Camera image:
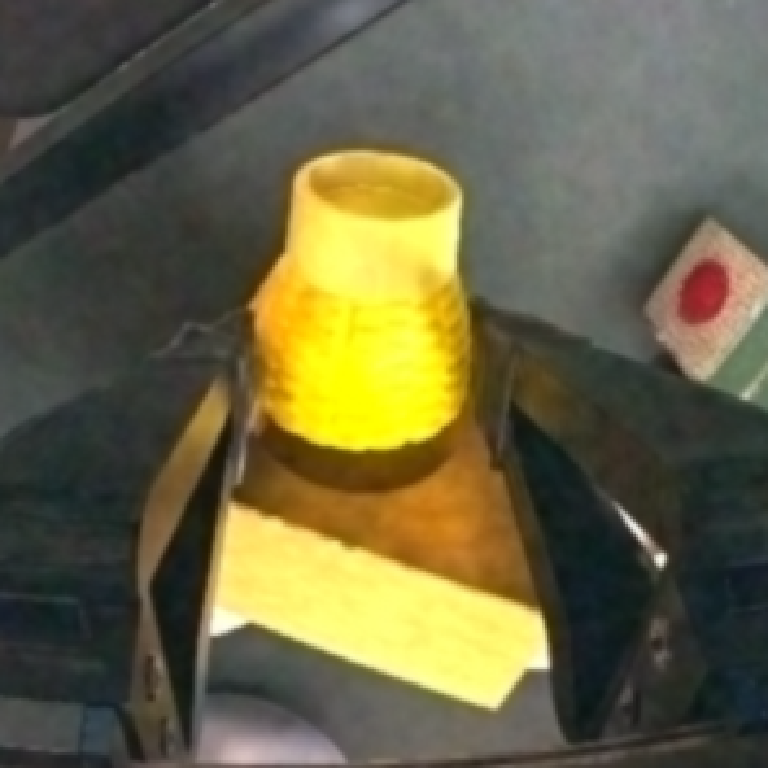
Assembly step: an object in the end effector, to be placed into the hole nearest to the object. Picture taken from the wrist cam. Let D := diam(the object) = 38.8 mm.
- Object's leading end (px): [357, 383]
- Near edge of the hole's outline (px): [343, 492]
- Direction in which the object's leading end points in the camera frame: [-0.06, 0.85, 0.52]
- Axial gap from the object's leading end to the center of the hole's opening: 5.1 mm
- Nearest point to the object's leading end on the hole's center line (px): [360, 383]
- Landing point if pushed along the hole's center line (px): [354, 401]

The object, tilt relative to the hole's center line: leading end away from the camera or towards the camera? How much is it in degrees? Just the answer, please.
Towards, 10.9°

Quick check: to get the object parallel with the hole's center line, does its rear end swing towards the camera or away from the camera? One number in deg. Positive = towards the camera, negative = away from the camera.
10.9

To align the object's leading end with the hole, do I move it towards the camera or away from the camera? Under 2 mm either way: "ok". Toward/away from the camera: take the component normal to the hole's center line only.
ok

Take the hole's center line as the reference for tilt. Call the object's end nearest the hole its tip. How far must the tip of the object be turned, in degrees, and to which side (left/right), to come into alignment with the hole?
2.0 degrees, left

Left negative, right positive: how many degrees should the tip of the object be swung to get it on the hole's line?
-2.0°
